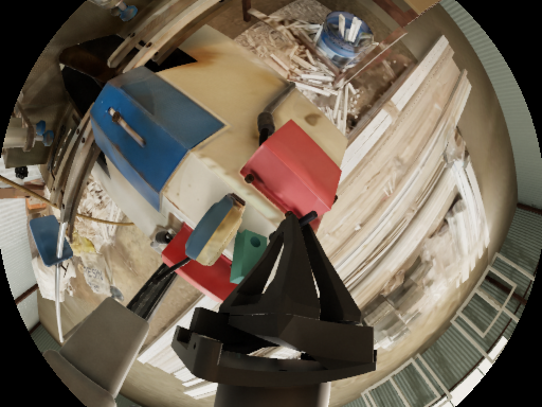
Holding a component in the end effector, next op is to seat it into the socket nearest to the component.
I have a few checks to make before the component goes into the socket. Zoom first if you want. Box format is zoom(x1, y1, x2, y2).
zoom(190, 200, 300, 310)
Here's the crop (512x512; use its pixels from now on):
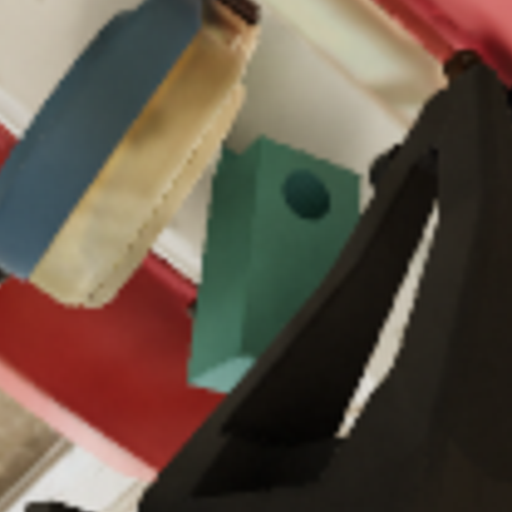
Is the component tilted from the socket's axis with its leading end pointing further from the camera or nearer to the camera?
Further
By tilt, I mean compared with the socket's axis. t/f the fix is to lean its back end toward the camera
false
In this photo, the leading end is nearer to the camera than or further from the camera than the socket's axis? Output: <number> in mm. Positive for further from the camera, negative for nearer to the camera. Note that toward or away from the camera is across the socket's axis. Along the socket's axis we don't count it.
+2
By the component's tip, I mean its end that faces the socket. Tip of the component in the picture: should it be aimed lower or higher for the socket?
lower
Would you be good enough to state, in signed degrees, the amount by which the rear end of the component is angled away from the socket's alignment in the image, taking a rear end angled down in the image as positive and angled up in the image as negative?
+3°
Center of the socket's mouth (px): (306, 195)
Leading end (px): (390, 180)
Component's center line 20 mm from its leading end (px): (461, 138)
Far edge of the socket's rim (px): (323, 183)
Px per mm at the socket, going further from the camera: 4.0
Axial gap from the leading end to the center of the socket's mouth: 19 mm
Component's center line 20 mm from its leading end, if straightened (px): (462, 129)
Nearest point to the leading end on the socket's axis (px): (361, 153)
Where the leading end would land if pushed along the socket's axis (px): (334, 219)
